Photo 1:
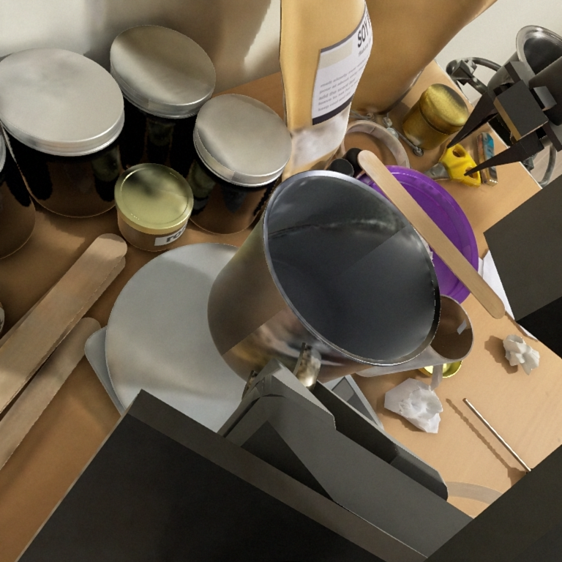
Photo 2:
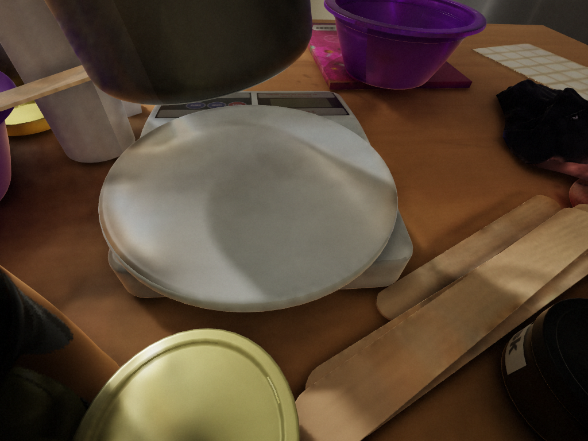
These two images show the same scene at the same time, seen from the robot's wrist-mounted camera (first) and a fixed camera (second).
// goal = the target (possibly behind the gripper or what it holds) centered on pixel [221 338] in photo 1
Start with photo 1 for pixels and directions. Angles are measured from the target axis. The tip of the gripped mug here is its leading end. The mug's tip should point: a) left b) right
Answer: b
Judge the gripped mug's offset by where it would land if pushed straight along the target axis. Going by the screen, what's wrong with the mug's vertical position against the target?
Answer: It's high
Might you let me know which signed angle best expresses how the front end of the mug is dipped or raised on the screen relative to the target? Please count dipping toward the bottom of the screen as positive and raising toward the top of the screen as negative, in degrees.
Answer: +7°
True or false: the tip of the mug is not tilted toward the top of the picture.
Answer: True
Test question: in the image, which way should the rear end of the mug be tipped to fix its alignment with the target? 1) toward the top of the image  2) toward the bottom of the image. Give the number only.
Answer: 2
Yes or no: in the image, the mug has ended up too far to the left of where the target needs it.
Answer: No
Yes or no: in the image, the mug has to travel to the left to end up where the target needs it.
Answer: Yes
